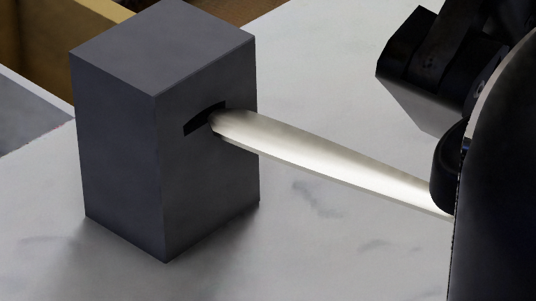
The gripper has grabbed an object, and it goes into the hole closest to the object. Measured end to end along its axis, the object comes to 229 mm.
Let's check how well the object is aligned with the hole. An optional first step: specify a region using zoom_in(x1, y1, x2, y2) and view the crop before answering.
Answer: zoom_in(150, 50, 370, 270)
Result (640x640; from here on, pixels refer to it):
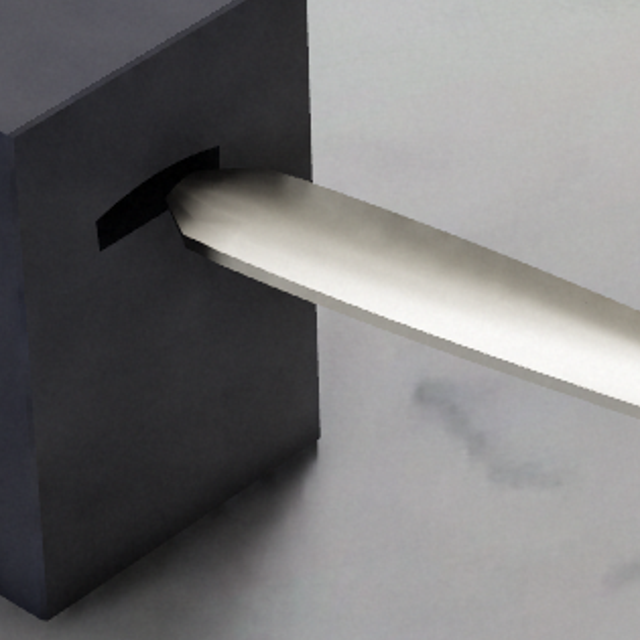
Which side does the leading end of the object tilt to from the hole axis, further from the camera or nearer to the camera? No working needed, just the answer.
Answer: nearer
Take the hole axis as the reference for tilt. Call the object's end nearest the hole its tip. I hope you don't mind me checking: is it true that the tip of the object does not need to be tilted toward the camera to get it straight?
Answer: Yes
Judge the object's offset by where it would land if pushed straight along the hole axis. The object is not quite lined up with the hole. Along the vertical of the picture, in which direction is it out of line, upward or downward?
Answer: Upward
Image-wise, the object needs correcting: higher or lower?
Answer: Lower
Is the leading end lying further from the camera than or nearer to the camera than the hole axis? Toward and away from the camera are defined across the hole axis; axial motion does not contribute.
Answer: nearer
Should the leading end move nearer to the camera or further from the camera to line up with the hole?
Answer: further
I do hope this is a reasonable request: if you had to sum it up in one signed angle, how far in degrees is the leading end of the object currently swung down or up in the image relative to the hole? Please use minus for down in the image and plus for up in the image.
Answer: -6°
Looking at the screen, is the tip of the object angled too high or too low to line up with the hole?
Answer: Too low
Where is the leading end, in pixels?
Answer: (181, 188)
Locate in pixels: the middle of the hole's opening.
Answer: (158, 193)
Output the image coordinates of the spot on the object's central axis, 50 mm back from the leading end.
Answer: (550, 329)
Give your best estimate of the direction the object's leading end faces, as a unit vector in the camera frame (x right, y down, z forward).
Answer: [-0.83, -0.32, 0.45]
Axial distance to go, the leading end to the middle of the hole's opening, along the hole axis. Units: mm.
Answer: 3.6 mm
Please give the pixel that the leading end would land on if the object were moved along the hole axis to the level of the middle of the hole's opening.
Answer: (158, 176)
